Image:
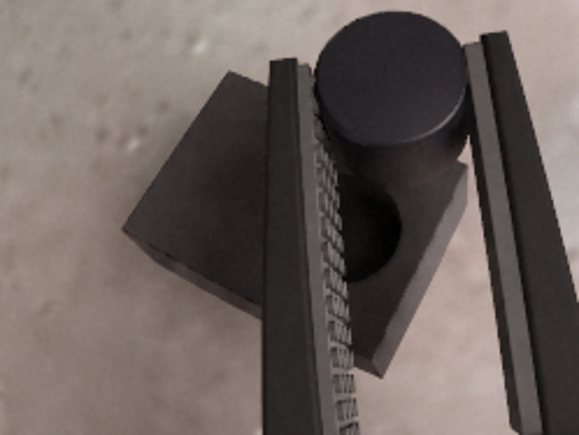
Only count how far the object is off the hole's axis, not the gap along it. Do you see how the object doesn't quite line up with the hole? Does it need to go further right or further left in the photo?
It needs to go further left.
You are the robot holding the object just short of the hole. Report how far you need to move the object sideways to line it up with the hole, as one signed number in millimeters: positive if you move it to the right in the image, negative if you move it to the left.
-17 mm
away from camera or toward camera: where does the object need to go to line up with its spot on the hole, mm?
toward camera, 2 mm
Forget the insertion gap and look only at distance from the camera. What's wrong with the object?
Too far from the camera.
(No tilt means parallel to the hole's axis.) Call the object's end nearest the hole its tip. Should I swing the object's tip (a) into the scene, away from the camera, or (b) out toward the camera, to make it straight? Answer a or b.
b
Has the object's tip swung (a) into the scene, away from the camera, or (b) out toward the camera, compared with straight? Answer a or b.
a
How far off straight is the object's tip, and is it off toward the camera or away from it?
4°, away from the camera
